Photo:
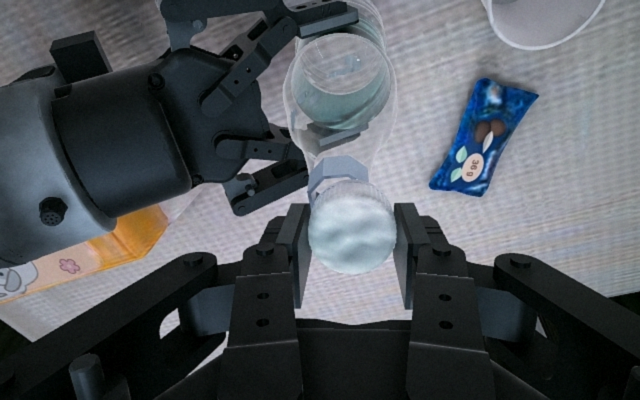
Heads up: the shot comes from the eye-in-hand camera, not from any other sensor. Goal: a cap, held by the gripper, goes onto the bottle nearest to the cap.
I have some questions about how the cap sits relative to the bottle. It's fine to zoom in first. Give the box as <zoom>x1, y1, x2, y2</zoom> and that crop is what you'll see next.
<zoom>260, 140, 430, 310</zoom>
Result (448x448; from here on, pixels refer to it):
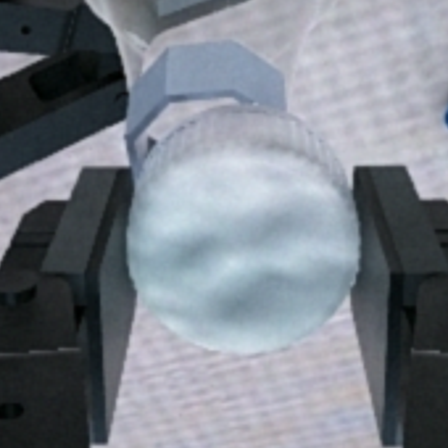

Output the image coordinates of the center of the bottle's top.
(209, 158)

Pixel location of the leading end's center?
(242, 205)

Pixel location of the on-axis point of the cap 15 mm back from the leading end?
(242, 249)

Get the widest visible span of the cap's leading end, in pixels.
215 px

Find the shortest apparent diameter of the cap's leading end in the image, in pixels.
196 px

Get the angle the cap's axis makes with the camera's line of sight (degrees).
23°

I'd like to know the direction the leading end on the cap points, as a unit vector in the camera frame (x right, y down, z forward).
[0.07, -0.36, 0.93]

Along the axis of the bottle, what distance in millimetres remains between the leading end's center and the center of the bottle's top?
8.2 mm

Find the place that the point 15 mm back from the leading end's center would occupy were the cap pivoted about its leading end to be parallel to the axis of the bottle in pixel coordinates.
(243, 276)

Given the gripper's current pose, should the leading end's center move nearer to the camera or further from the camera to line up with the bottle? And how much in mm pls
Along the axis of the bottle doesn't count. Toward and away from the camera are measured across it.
Nearer, 2.4 mm

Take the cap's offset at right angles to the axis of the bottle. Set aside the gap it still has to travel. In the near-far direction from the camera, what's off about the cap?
It's too far from the camera.

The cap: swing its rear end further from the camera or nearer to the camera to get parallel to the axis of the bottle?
Further

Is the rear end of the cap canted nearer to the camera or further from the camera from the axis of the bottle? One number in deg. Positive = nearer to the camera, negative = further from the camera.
17

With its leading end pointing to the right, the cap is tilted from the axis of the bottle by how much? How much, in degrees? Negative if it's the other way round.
1

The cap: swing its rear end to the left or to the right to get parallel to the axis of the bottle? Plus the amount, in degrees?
Right, 1°

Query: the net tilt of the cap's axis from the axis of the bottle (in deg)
17°
